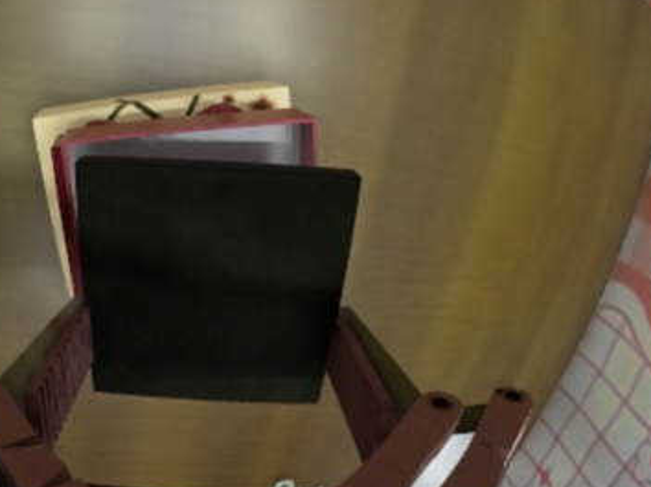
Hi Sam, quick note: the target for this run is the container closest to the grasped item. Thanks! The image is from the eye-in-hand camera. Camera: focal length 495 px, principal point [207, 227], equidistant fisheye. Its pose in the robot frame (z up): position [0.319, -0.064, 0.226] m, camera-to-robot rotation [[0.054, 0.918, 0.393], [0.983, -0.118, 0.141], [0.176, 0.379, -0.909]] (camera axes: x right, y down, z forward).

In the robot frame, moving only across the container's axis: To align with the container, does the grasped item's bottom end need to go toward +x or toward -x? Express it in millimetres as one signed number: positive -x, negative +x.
3.6
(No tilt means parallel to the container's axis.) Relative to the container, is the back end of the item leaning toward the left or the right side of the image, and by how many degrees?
Toward the left side, 12 degrees
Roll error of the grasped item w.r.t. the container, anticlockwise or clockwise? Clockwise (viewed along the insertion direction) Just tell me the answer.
Clockwise
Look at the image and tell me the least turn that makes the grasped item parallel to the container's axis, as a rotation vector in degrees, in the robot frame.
[-12, 0, 0]
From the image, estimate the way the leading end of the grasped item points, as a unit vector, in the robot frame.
[0.00, 0.21, -0.98]
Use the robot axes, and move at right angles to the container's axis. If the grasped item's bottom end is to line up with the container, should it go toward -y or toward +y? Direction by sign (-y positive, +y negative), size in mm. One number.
0.2
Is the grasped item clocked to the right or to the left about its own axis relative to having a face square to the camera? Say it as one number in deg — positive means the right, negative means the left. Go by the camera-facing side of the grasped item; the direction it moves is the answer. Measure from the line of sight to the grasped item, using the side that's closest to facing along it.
0
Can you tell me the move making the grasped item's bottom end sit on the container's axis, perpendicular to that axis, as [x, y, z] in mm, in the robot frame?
[-3.6, -0.2, 0.0]
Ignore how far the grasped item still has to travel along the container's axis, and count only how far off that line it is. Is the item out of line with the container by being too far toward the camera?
No
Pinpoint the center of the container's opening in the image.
[200, 251]
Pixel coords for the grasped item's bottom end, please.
[212, 287]
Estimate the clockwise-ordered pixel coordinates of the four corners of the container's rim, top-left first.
[64, 145], [313, 121], [307, 333], [103, 363]
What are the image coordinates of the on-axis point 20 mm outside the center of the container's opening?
[211, 280]
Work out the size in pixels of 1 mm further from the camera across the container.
2.7
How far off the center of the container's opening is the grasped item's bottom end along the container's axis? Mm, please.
18.5 mm
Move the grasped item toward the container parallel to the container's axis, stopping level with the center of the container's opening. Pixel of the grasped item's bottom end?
[202, 261]
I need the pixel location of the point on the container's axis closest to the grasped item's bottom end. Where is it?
[210, 277]
